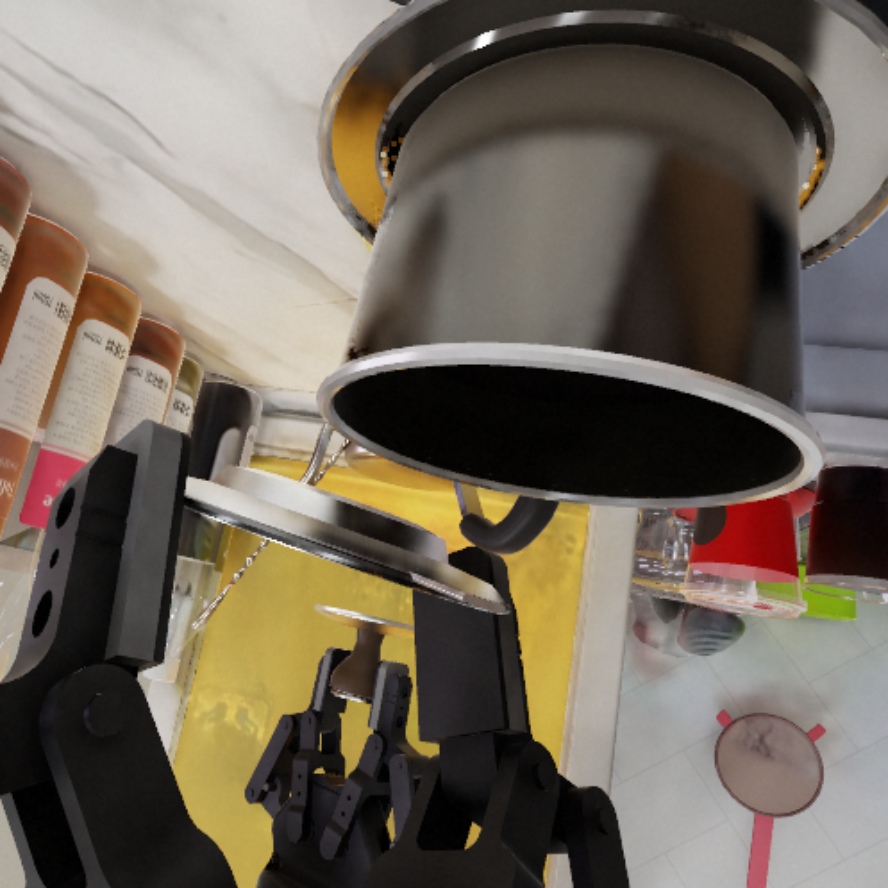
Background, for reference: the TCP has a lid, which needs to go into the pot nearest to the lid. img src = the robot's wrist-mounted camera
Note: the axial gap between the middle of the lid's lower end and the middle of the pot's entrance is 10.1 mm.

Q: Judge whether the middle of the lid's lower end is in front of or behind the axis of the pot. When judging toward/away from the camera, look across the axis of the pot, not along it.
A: behind

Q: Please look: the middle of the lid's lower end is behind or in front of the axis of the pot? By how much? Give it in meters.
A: behind, 0.022 m

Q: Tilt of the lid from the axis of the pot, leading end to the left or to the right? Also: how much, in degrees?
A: right, 8°

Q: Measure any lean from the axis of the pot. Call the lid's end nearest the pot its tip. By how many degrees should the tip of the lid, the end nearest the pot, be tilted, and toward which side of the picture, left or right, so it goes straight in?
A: 8° to the left

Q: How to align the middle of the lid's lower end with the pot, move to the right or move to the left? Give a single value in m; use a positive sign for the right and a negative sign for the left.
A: 0.034

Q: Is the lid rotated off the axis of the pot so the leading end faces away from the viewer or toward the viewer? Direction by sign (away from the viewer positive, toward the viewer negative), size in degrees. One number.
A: -6

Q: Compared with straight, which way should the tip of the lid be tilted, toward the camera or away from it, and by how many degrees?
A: Away from the camera, 6°
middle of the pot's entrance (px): (543, 451)
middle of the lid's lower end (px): (337, 498)
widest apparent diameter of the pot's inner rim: 478 px
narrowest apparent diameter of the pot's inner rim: 126 px
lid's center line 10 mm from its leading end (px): (320, 547)
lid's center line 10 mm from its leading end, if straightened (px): (326, 549)
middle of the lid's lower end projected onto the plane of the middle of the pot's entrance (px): (347, 447)
